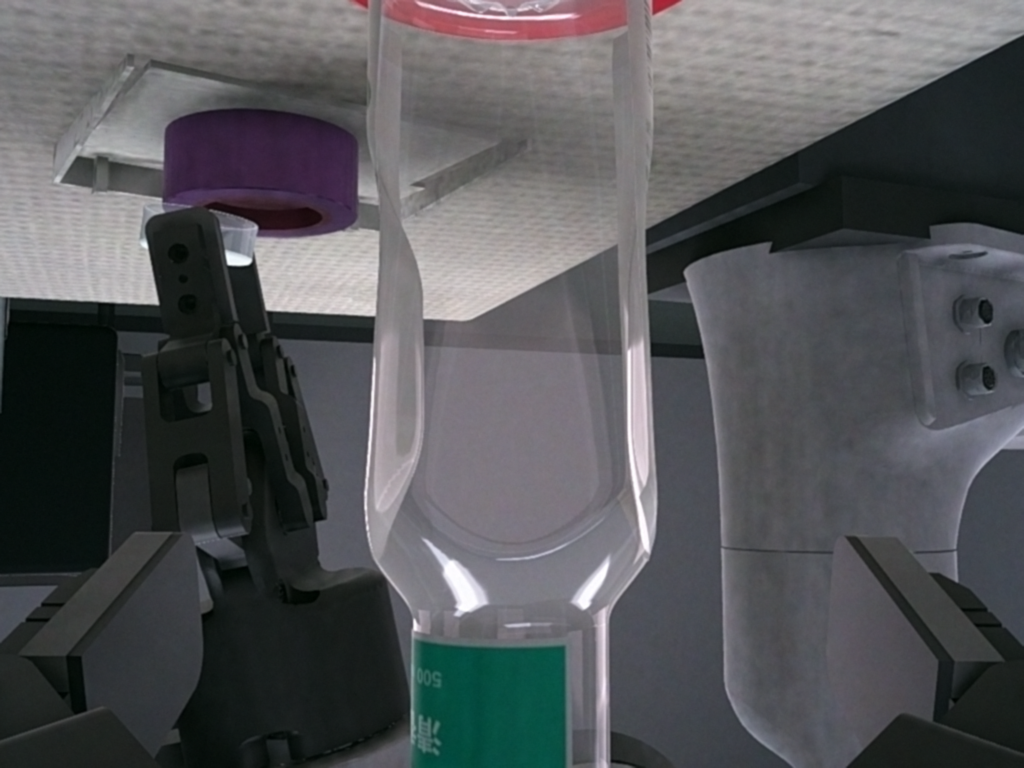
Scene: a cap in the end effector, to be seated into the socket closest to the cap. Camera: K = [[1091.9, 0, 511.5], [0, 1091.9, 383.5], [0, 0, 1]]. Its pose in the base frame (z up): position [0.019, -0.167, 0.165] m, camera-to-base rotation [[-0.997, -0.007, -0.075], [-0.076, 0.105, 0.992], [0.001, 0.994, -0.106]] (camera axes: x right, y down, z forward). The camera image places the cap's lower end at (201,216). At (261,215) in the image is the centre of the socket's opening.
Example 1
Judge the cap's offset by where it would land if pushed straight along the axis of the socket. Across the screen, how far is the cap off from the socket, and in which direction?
20 mm to the left

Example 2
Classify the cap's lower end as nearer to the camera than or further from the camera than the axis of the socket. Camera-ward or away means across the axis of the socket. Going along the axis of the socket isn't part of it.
nearer

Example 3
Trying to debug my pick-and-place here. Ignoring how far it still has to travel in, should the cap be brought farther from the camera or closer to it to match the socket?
Farther

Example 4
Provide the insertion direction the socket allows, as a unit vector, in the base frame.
[0.00, 0.00, -1.00]

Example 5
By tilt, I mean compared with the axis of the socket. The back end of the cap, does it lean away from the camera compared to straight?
Yes

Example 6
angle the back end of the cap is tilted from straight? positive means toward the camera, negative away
-6°

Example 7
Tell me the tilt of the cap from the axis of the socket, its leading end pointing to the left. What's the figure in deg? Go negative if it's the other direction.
-7

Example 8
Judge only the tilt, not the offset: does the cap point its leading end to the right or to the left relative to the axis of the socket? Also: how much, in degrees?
7° right

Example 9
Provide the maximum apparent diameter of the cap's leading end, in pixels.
116

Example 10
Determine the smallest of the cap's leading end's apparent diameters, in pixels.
16

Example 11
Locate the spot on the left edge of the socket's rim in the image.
(199,211)

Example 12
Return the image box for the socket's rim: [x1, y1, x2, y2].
[199, 198, 322, 230]

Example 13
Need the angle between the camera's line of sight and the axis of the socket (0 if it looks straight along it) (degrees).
76

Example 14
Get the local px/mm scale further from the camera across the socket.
0.7

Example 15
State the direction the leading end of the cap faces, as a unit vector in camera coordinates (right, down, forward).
[0.14, -0.99, 0.04]

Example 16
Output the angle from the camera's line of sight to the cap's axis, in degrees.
82

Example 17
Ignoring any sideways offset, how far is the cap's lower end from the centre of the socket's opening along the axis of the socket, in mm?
7 mm

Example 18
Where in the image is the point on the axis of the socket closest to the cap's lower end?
(261,233)

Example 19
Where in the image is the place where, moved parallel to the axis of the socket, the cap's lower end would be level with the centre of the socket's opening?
(202,197)
